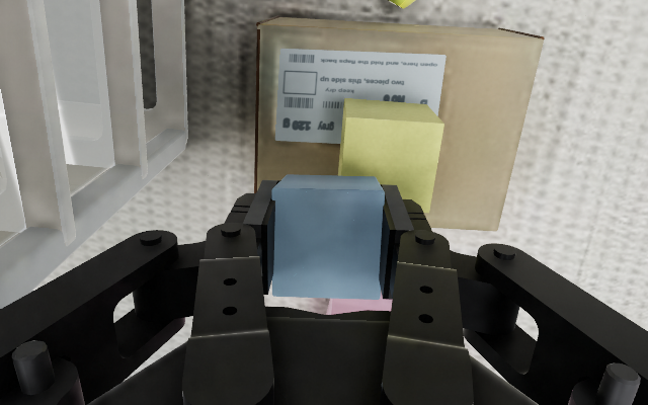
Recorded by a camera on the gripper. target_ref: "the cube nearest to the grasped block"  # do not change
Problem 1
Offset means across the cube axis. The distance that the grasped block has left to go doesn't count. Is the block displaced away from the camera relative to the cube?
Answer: Yes
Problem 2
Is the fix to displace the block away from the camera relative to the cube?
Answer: No
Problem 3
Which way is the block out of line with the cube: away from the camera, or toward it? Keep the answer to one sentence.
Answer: It is out of line away from the camera.
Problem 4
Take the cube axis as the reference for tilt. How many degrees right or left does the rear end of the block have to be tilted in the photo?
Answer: 1.6° left.
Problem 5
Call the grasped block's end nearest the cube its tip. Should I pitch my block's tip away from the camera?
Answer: No.
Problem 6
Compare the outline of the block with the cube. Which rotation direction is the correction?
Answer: Clockwise
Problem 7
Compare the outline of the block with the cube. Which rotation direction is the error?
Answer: Counterclockwise
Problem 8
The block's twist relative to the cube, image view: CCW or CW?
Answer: CCW
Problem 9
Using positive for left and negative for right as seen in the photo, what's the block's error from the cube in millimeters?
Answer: +23.2 mm
